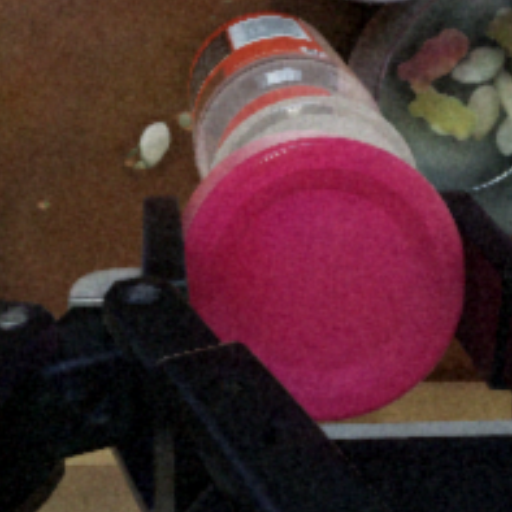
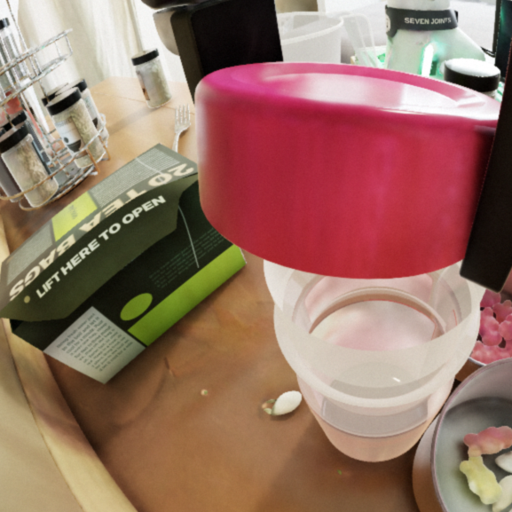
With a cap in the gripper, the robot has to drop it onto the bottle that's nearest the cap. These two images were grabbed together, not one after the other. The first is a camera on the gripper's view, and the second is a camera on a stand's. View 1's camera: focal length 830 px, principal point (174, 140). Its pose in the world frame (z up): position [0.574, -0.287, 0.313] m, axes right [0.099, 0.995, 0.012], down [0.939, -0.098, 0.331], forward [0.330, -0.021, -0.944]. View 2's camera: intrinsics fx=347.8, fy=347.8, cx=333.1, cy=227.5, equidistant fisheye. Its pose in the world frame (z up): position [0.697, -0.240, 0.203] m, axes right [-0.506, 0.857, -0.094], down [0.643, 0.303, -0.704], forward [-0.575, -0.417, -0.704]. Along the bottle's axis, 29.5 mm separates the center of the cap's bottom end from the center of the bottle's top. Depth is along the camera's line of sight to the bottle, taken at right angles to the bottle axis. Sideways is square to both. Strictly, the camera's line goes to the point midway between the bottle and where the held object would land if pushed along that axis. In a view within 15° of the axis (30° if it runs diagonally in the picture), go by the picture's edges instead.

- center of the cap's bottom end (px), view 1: (304, 260)
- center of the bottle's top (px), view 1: (314, 205)
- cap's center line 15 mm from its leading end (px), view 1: (319, 276)
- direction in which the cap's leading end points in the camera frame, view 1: [-0.02, -0.05, 1.00]
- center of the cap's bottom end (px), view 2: (346, 186)
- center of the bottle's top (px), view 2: (377, 296)
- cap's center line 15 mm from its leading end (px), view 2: (355, 106)
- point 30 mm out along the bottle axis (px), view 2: (377, 199)
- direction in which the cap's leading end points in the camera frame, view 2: [-0.08, 0.84, 0.53]
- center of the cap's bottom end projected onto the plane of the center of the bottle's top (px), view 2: (354, 281)
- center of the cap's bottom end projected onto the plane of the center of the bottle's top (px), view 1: (284, 202)

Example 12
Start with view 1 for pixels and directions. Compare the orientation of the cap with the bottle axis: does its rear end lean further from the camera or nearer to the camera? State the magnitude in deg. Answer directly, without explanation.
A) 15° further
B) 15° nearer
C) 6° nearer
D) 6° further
B

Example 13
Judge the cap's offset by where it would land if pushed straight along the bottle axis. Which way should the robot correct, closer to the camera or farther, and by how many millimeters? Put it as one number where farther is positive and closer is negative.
+3.5 mm

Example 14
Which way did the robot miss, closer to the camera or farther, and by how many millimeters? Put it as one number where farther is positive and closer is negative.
-3.5 mm

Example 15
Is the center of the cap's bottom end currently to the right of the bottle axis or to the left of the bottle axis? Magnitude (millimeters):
6.2 mm left
